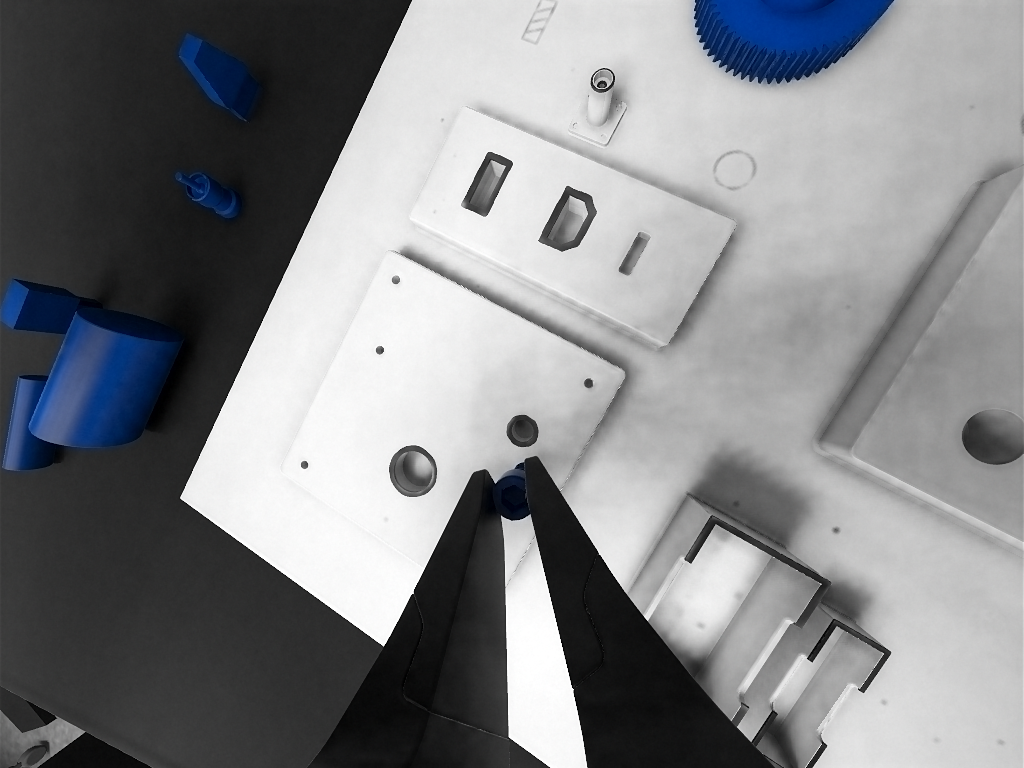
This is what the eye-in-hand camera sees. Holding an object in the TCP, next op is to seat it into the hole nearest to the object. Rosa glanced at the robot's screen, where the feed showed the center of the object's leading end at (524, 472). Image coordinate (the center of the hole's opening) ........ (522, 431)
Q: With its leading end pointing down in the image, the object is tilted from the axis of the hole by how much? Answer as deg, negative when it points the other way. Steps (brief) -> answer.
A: Leading end at (524, 472)
20 mm back along its center line: (517, 489)
If it were straight, that would be at (517, 491)
The difference has a component of 2.1 px up in the image
At about 3.23 px/mm, that's 2.1 / 3.23 = 0.7 mm
Its back end leans asin(0.7 / 20) = 2° that way, so its leading end points down in the image
So: 2

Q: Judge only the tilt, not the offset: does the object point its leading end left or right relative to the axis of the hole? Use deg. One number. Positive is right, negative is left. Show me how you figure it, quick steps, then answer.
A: Leading end at (524, 472)
20 mm back along its center line: (517, 489)
If it were straight, that would be at (517, 491)
The difference has a component of 0.3 px left
At about 3.21 px/mm, that's 0.3 / 3.21 = 0.1 mm
Its back end leans asin(0.1 / 20) = 0° that way
So: 0

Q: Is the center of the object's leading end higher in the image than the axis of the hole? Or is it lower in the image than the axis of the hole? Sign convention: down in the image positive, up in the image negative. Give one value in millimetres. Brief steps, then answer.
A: Leading end at (524, 472), hole at (522, 431)
Gap along the axis ≈ 6.2 mm
Pushed straight in, it lands at (526, 468)
Its miss has a component of 37.0 px down in the image
Scale that way ≈ 2.54 px/mm
Offset = 37.0 / 2.54 = 14.6 mm
So: 14.6
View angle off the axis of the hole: 11°
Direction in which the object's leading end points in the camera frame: [0.15, 0.03, 0.99]
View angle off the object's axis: 16°
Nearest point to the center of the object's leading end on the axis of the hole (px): (520, 433)
